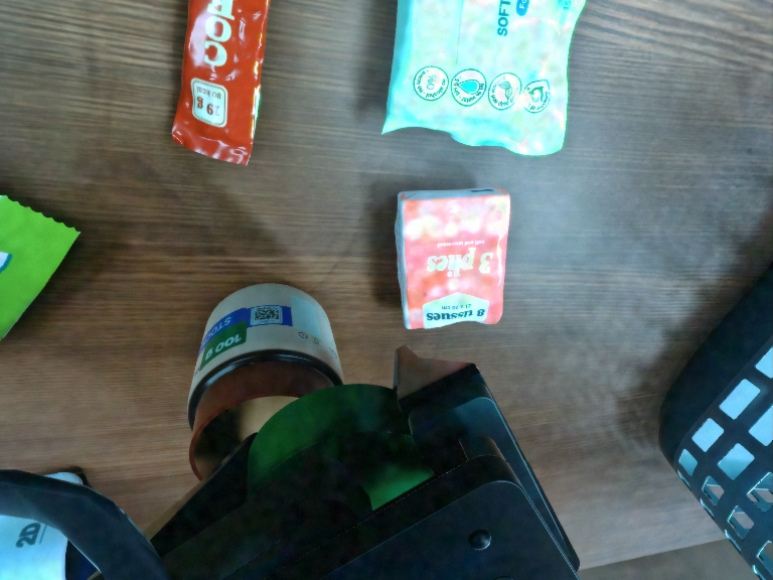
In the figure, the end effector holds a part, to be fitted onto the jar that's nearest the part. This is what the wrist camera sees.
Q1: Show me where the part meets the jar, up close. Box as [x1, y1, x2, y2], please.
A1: [110, 160, 520, 570]
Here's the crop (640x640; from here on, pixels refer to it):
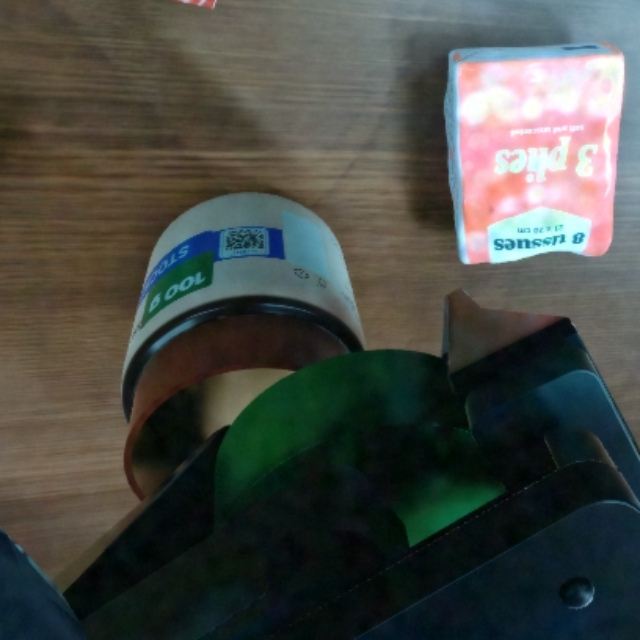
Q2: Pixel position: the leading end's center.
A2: (363, 458)
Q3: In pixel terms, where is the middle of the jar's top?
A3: (252, 453)
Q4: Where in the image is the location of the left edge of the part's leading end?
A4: (215, 486)
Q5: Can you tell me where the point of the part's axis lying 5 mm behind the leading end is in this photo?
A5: (366, 476)
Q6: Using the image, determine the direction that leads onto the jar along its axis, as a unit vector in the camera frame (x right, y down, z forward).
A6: [-0.24, -0.48, 0.84]
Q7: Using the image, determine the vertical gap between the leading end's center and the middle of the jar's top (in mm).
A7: 12.9 mm
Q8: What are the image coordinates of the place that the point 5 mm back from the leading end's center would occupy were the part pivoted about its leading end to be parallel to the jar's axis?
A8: (366, 476)
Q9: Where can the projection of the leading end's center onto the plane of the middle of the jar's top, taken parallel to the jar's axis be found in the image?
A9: (355, 417)
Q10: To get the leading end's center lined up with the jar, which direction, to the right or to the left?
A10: Left
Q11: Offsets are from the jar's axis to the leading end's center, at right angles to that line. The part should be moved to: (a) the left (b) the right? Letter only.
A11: a
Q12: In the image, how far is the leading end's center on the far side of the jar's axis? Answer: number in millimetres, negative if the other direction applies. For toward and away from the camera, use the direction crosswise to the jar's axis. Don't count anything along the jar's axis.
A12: -6.4
